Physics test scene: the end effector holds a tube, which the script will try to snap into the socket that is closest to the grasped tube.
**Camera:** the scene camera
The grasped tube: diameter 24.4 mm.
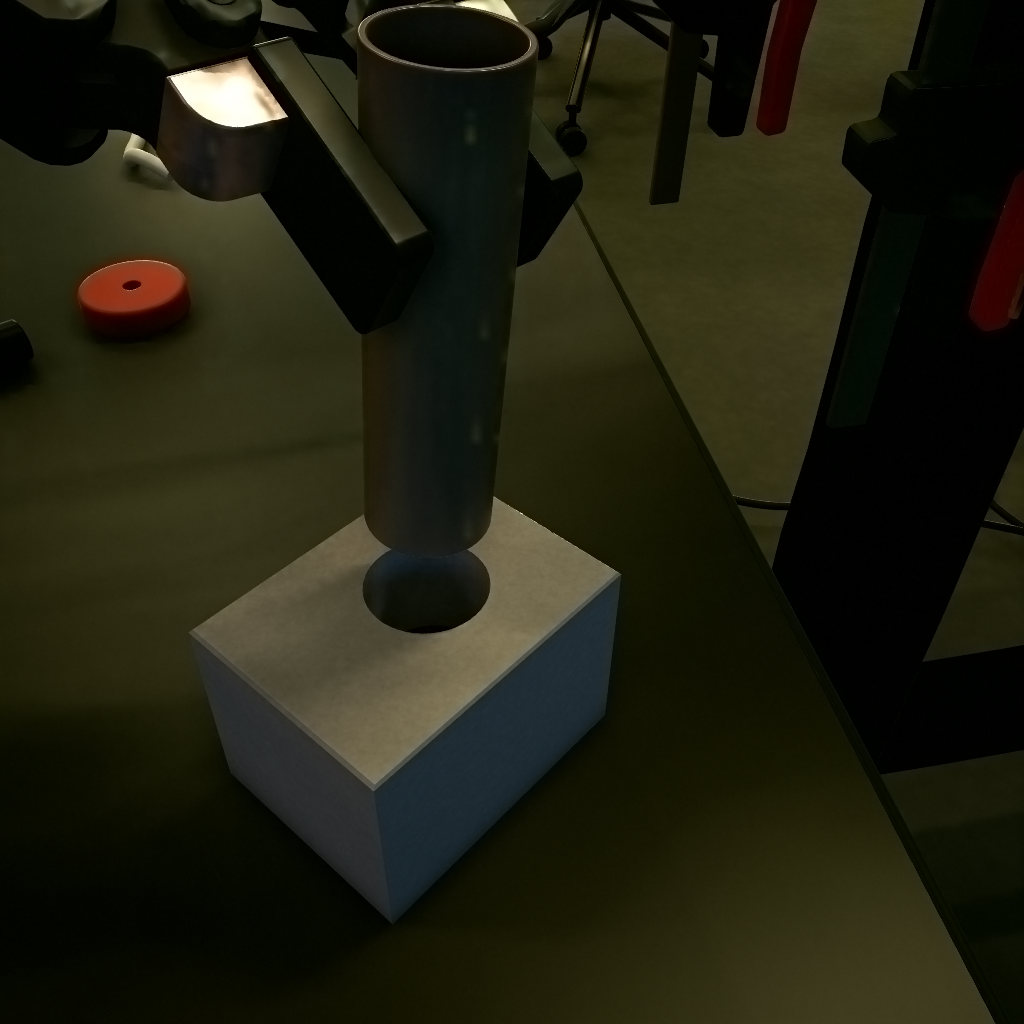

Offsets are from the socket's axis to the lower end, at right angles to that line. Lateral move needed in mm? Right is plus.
-1.2 mm
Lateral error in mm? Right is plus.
1.2 mm
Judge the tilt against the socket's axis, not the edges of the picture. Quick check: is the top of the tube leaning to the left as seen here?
No.
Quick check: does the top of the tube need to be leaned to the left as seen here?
Yes.
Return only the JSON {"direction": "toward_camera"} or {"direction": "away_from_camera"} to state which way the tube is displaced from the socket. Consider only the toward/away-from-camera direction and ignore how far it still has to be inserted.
{"direction": "away_from_camera"}
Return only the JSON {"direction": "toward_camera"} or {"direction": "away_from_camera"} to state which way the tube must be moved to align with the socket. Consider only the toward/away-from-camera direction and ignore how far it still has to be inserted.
{"direction": "toward_camera"}
